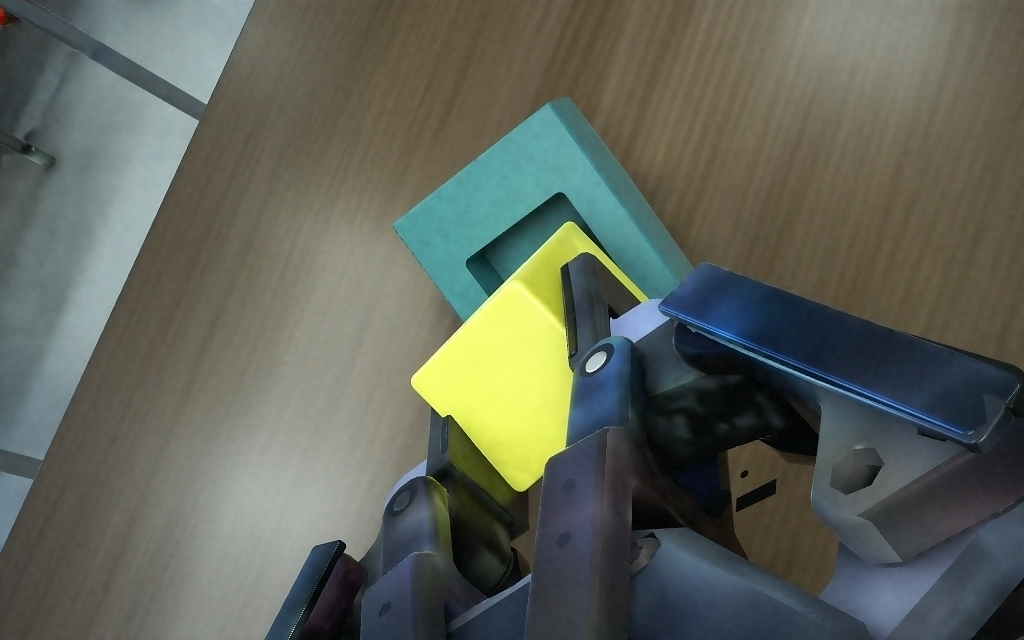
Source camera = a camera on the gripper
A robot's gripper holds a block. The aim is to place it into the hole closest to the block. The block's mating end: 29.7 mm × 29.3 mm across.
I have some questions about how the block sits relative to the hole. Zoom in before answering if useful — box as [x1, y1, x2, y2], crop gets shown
[390, 70, 760, 440]
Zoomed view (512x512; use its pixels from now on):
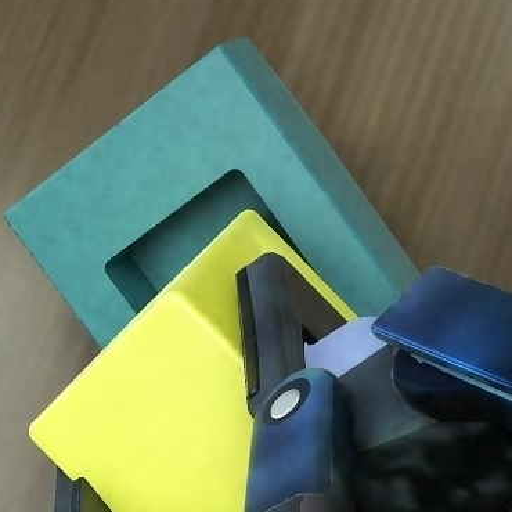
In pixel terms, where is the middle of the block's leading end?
(250, 326)
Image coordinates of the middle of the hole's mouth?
(220, 288)
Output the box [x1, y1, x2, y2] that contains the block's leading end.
[131, 204, 374, 442]
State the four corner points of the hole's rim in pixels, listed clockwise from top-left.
(100, 266), (237, 164), (344, 311), (204, 406)
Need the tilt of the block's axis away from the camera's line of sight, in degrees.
18°
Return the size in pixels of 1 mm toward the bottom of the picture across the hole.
5.6
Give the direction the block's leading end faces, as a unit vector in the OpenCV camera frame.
[0.22, -0.27, 0.94]
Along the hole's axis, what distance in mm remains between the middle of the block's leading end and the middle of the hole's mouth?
8.0 mm
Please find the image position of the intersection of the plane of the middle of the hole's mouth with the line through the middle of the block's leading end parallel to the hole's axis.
(258, 315)
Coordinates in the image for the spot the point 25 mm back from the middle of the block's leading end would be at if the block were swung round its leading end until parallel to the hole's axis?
(222, 366)
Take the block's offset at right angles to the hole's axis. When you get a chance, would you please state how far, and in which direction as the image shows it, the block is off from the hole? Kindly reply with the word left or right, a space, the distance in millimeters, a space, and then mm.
right 6.8 mm
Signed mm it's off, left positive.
-6.8 mm
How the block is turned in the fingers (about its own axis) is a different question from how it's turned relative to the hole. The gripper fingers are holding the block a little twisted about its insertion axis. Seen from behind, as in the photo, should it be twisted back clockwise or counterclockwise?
Clockwise
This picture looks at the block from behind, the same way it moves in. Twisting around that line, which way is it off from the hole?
Counterclockwise.
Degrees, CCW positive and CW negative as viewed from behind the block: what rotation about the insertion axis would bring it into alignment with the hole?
-8°
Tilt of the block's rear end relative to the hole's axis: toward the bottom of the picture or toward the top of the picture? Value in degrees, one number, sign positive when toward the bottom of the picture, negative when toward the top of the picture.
1
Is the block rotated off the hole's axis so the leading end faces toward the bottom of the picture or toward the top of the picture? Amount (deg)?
Up, 1°
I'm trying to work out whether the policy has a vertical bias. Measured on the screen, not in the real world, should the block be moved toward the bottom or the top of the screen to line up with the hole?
Top
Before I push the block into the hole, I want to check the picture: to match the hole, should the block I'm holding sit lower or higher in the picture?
higher
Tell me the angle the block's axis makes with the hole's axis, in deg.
1°
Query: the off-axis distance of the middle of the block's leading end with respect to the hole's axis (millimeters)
8.1 mm
